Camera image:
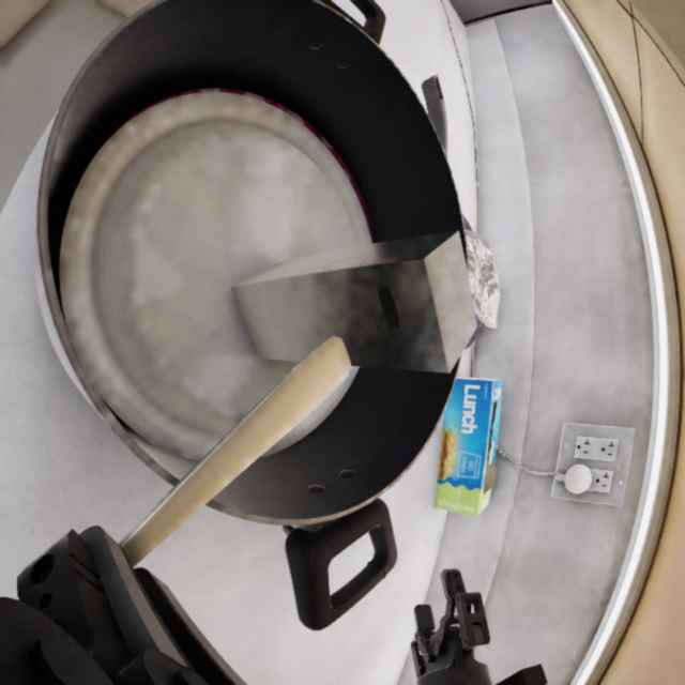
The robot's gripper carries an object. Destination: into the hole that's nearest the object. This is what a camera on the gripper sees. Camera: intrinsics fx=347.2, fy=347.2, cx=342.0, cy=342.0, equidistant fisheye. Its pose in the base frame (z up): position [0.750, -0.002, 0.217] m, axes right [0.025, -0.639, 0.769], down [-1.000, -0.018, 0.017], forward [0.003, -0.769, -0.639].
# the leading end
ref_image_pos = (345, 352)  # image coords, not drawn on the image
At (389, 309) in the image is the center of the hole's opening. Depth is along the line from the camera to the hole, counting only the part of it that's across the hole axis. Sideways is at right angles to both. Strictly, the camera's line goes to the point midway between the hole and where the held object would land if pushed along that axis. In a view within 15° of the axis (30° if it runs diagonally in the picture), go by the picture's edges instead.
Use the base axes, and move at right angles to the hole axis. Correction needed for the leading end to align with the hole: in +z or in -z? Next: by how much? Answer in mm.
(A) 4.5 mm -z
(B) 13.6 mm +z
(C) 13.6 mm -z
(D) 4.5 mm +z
D
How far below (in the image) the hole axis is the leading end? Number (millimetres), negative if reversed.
0.5
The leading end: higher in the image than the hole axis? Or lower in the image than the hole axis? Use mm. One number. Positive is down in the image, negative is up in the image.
0.5
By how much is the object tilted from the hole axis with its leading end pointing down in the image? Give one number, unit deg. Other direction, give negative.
-1
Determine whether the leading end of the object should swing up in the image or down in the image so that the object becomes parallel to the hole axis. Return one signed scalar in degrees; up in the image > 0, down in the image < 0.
-1
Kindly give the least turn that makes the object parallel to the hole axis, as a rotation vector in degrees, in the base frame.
[0, 0, -1]
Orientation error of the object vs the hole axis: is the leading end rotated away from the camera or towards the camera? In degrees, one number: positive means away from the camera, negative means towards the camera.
0
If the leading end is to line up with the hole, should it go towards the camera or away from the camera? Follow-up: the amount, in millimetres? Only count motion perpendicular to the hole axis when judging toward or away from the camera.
towards, 5.7 mm
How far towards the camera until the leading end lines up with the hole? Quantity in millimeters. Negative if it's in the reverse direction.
5.7
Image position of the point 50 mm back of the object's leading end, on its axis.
(226, 464)
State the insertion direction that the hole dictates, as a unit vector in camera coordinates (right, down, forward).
[0.56, -0.49, 0.66]
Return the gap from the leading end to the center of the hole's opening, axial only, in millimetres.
23.1 mm
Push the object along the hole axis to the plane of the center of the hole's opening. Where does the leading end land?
(381, 318)
